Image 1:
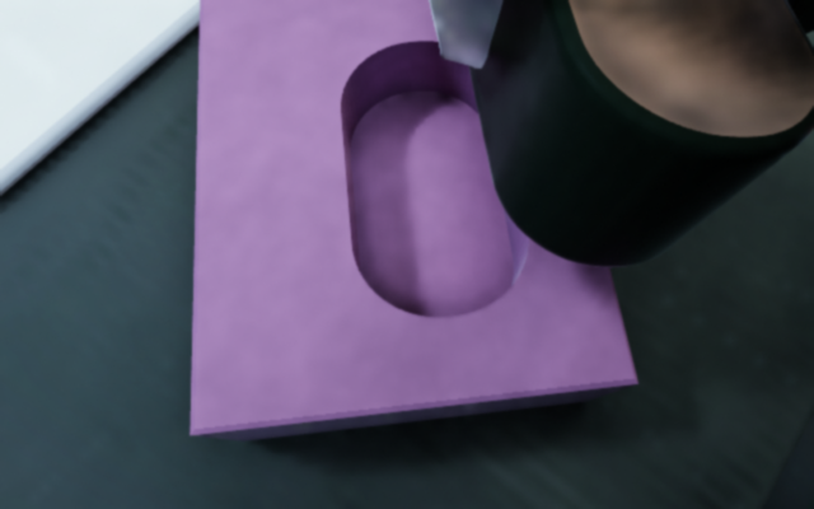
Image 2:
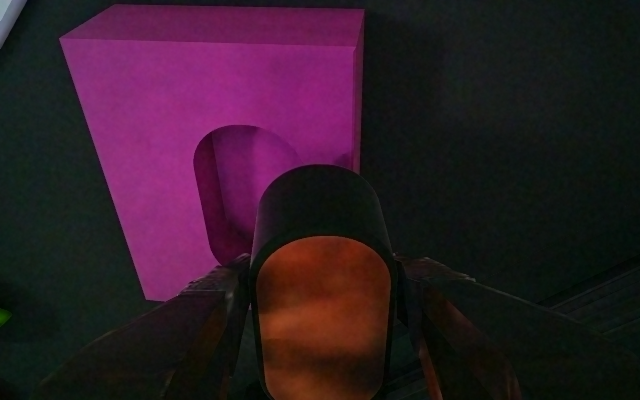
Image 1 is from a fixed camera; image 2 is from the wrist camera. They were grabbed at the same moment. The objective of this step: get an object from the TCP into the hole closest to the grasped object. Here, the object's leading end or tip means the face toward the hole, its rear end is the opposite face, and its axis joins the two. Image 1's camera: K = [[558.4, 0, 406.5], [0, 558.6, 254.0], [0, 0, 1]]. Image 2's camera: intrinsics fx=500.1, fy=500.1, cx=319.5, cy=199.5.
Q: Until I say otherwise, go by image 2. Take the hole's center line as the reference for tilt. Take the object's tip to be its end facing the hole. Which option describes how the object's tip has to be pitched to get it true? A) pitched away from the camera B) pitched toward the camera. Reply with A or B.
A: B

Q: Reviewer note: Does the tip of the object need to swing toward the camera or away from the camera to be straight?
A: The tip needs to swing 8° toward the camera.

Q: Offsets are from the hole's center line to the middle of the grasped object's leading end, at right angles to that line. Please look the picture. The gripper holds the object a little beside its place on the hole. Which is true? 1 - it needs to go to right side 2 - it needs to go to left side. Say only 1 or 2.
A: 2

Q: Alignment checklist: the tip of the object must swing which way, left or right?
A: right

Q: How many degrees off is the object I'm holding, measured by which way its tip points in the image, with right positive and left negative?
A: -8°
